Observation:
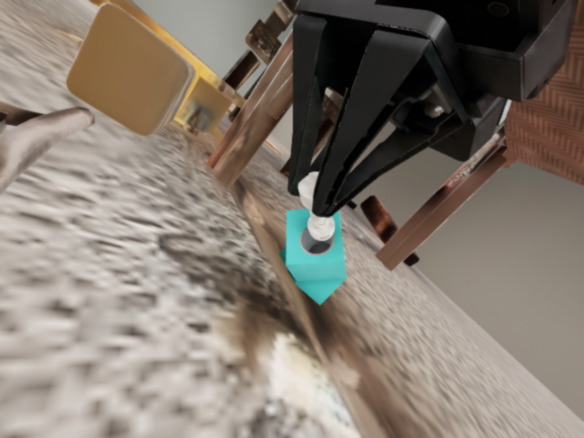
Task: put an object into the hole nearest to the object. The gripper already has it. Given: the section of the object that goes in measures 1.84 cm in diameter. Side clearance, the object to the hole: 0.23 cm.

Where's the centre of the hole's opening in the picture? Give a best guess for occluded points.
(316, 239)

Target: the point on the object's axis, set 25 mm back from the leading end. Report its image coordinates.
(319, 211)

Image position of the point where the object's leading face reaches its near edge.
(324, 240)

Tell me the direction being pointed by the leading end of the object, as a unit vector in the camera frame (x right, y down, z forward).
[0.17, 0.52, 0.84]

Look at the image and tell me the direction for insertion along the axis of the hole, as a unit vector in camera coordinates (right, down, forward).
[0.22, 0.49, 0.84]

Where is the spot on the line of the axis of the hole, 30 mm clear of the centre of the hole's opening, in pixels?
(310, 218)

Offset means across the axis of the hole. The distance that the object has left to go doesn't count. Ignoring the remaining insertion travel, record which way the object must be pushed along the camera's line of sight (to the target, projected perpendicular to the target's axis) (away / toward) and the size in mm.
Toward, 3.4 mm

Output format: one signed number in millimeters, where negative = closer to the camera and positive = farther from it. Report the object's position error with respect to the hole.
3.4

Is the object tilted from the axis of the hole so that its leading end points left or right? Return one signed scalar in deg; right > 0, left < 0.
-3

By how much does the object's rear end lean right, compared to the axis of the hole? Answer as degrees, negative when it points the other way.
3

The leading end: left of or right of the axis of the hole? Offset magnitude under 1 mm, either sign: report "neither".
right

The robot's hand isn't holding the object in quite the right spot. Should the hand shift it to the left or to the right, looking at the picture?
It should shift it to the left.
